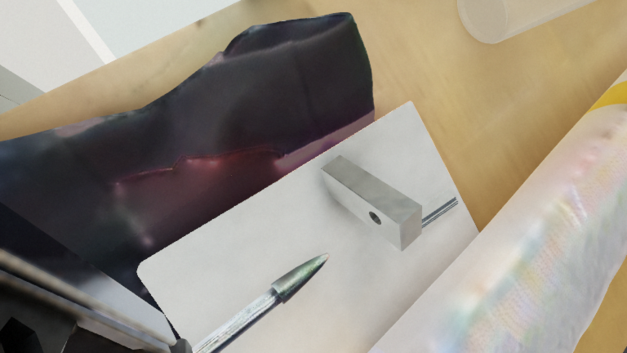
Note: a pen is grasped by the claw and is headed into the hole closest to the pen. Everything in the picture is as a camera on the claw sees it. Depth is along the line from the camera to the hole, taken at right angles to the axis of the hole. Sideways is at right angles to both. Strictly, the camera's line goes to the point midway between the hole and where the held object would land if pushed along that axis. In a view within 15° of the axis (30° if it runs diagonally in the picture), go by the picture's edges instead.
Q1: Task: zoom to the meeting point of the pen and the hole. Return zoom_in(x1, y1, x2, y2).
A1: zoom_in(260, 150, 420, 310)
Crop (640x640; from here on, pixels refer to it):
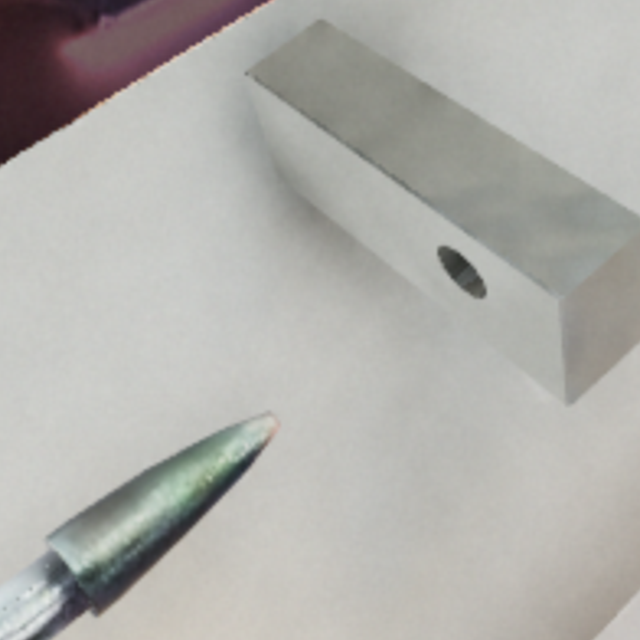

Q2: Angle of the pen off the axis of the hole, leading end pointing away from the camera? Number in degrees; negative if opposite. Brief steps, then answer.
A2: If it were straight, the pen would be seen about 79° from end-on
It's seen about 71° from end-on
Its rear end leans 79 - 71 = 8° towards the camera, so its leading end points away from the camera
Final answer: +8

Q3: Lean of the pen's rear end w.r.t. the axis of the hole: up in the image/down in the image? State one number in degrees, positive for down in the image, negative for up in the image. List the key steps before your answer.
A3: Leading end at (274, 418)
30 mm back along its center line: (66, 586)
If it were straight, that would be at (67, 591)
The difference has a component of 5.2 px up in the image
At about 9.49 px/mm, that's 5.2 / 9.49 = 0.5 mm
Its rear end leans asin(0.5 / 30) = 1° that way, so its leading end points down in the image
Final answer: -1
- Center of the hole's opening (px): (461, 271)
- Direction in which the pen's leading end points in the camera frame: [0.77, -0.48, 0.42]

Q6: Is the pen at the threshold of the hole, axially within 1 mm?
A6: No
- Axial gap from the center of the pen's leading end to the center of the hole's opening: 29.9 mm
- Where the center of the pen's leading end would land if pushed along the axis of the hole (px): (455, 267)
